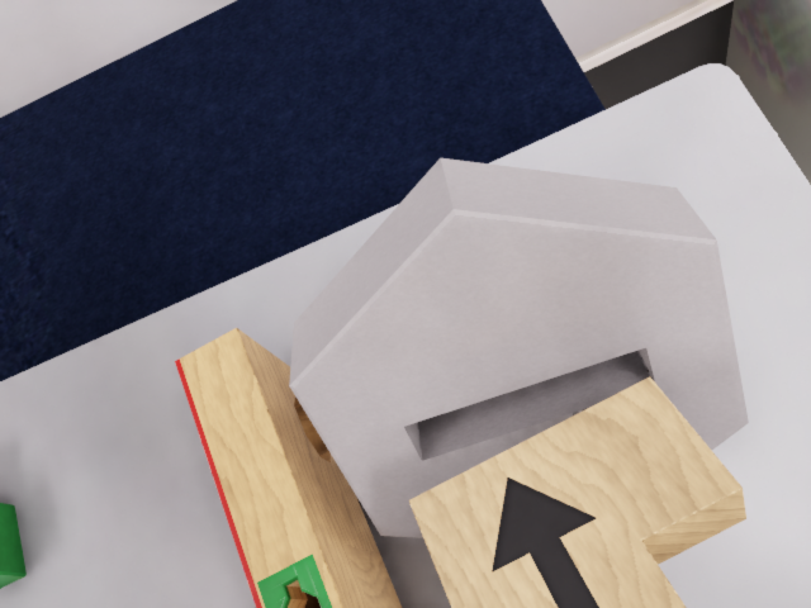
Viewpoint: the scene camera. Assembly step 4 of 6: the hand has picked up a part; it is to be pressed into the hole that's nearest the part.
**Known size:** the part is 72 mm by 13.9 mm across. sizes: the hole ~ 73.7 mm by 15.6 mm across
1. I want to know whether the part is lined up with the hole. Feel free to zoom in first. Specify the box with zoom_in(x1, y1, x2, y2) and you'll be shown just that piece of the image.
zoom_in(310, 148, 770, 608)
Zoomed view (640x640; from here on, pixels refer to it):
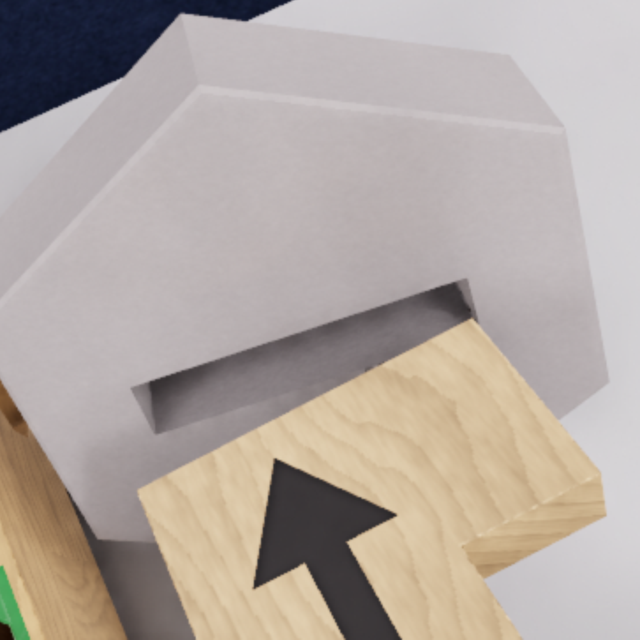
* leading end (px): (312, 423)
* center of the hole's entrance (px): (304, 359)
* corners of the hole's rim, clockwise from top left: (129, 387), (467, 277), (481, 331), (154, 435)
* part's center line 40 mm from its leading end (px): (414, 593)
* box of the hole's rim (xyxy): [129, 277, 481, 435]
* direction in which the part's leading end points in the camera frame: [-0.30, -0.57, 0.76]

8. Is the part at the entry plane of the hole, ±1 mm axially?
no
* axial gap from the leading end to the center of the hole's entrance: 22.6 mm
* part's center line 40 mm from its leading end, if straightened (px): (361, 596)
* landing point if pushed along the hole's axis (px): (291, 346)

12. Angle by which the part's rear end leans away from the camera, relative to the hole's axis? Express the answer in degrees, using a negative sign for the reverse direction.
6

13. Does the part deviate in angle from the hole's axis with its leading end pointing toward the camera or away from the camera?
toward

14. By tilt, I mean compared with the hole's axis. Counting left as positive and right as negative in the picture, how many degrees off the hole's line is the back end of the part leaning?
-12°

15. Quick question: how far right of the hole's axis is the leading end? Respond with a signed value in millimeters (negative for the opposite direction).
-2.0

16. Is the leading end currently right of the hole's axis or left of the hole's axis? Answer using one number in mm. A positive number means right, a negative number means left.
-2.0

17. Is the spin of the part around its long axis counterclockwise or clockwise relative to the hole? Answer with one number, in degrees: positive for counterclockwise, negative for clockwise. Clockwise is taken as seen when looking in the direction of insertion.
1

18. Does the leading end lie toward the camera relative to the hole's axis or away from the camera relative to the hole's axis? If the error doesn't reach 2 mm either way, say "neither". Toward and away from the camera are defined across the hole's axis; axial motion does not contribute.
toward

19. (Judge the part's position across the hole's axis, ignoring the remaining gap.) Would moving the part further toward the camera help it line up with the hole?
No
